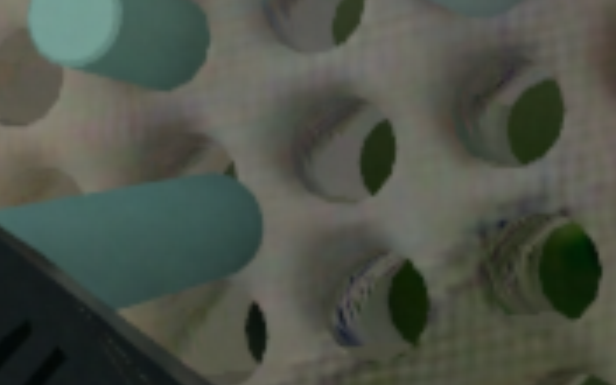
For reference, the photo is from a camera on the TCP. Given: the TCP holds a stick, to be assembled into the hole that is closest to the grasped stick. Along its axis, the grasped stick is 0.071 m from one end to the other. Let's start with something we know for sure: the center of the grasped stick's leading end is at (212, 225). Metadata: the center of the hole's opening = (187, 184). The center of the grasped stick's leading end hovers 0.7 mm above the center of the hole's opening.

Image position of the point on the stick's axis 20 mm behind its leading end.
(134, 244)

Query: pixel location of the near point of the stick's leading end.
(263, 230)

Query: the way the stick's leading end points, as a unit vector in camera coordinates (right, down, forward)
[0.35, 0.05, 0.94]

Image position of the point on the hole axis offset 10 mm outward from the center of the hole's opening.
(142, 179)

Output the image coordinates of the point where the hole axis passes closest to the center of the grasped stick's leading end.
(184, 184)

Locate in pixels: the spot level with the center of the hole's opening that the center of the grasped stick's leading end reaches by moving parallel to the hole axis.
(215, 225)

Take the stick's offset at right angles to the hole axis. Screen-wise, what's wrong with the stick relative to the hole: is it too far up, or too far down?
It's too far down on the screen.

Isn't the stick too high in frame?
No

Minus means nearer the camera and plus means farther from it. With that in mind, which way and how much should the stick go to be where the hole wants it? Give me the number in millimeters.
+2.8 mm

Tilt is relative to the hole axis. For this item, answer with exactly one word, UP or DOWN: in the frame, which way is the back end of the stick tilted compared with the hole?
DOWN

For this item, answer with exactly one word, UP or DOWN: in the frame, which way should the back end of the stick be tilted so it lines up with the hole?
UP

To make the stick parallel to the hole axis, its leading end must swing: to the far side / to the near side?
near side

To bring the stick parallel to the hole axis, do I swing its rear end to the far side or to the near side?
far side

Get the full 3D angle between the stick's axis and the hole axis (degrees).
6
